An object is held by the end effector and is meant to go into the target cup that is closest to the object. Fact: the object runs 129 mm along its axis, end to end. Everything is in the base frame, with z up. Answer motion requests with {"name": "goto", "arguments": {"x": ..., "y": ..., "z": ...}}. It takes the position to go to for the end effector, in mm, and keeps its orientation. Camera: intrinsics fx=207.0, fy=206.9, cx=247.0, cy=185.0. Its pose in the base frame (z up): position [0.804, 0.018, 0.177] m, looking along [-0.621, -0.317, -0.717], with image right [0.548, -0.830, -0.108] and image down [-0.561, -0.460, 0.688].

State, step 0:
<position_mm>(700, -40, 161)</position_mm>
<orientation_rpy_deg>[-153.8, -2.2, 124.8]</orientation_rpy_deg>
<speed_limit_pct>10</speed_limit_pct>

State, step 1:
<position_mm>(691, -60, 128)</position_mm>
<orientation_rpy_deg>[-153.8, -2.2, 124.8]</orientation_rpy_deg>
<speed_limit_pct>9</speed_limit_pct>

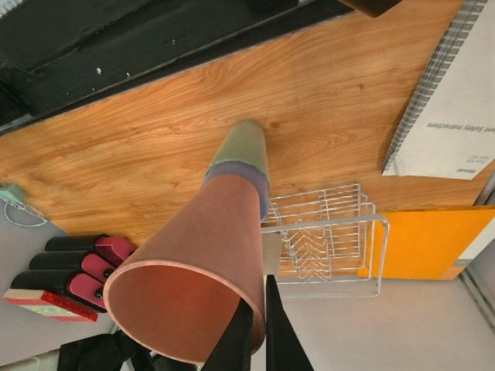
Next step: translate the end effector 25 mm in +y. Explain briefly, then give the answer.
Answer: Now at (691, -60, 128)
Move by (0, 25, 0)
x: 691 + 0 = 691
y: -60 + 25 = -35
z: 128 + 0 = 128
Answer: {"name": "goto", "arguments": {"x": 691, "y": -35, "z": 128}}

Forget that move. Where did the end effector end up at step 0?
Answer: (700, -40, 161)
